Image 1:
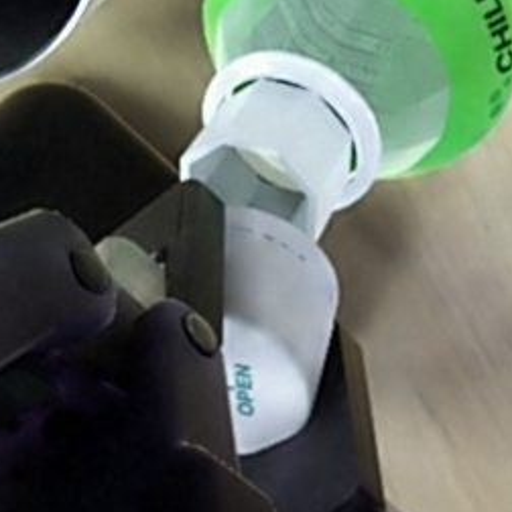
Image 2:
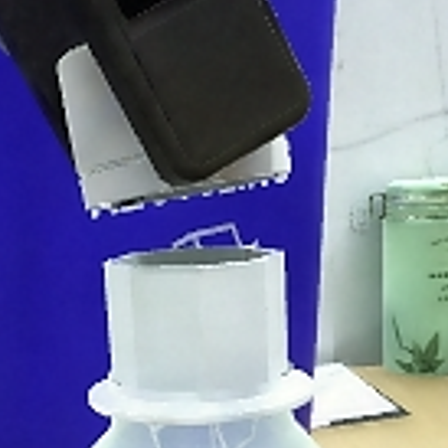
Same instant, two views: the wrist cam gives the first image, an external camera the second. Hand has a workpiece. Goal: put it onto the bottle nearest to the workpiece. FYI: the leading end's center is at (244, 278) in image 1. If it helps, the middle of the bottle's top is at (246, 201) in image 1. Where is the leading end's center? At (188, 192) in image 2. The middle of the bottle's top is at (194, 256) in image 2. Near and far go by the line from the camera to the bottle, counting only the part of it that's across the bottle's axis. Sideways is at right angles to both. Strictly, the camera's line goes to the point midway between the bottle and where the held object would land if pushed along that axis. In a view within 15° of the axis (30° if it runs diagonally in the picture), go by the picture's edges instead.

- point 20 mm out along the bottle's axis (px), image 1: (192, 286)
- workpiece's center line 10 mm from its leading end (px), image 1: (227, 327)
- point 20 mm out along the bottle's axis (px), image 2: (186, 105)
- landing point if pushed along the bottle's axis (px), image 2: (191, 250)
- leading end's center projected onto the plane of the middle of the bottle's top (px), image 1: (264, 243)

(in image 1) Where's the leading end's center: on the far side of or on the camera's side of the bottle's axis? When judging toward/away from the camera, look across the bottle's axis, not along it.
far side

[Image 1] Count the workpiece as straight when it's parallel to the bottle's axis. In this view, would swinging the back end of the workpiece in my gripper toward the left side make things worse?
No

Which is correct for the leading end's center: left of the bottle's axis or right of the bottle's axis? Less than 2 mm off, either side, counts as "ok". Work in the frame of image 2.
ok
